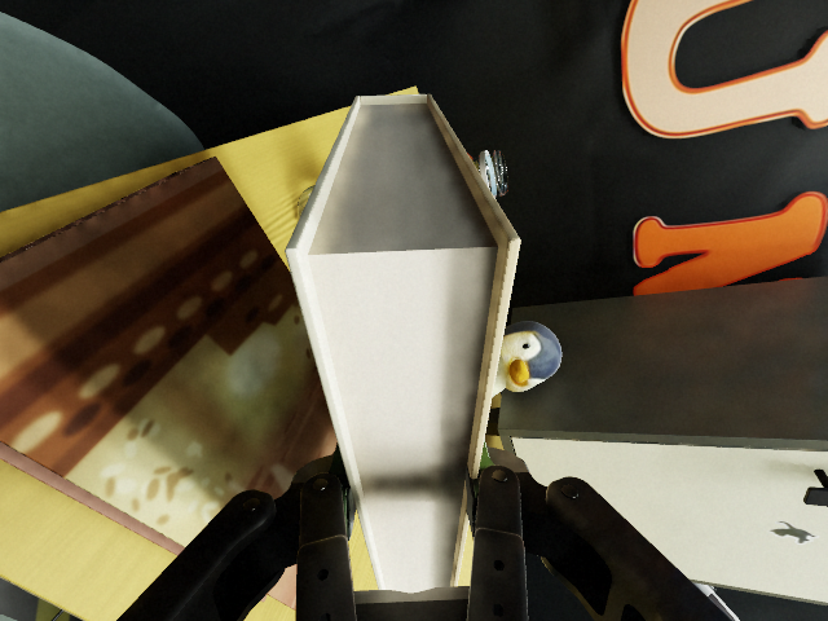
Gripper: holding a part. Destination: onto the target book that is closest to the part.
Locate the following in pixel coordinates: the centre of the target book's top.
[262, 398]
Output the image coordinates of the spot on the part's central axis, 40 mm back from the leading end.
[442, 363]
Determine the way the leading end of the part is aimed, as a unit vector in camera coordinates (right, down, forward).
[-1.00, 0.05, -0.03]
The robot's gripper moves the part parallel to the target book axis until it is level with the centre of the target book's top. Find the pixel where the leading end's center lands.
[253, 372]
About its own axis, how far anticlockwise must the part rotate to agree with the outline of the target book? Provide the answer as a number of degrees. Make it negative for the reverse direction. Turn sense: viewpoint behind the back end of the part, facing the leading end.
-1
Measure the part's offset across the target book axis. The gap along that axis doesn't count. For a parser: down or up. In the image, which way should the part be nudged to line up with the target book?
down
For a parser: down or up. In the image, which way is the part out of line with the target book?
up
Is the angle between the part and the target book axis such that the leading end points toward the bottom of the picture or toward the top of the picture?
down
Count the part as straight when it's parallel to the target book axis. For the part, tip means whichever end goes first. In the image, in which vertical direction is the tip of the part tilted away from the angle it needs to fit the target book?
Down
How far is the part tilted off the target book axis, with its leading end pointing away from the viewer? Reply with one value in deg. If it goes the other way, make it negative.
-26
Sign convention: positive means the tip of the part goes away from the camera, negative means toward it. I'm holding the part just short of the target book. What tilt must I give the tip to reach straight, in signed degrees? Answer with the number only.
26
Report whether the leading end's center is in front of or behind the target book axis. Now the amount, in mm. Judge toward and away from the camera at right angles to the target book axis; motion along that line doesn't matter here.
in front, 9 mm
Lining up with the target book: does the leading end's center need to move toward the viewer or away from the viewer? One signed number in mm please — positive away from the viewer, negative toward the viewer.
9
